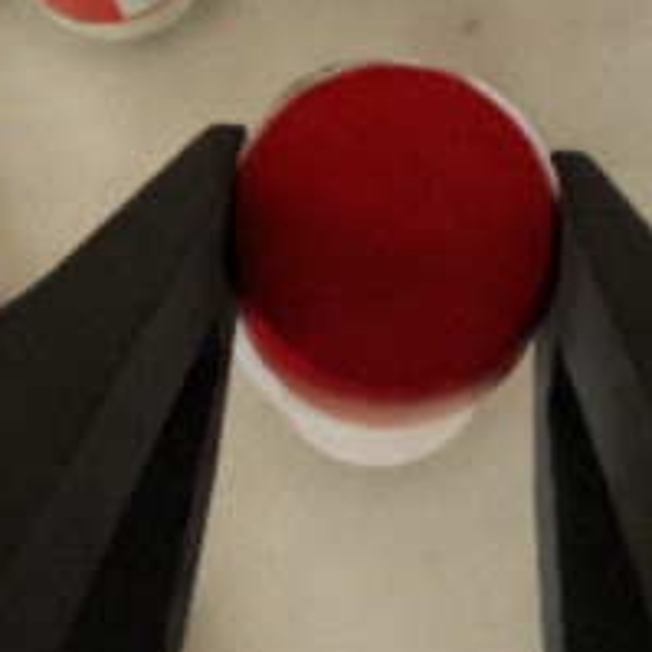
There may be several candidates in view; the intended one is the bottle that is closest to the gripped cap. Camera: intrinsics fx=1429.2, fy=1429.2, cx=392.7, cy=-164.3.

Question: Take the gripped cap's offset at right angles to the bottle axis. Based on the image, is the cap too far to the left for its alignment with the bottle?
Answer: No
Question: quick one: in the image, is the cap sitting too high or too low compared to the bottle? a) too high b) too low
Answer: b
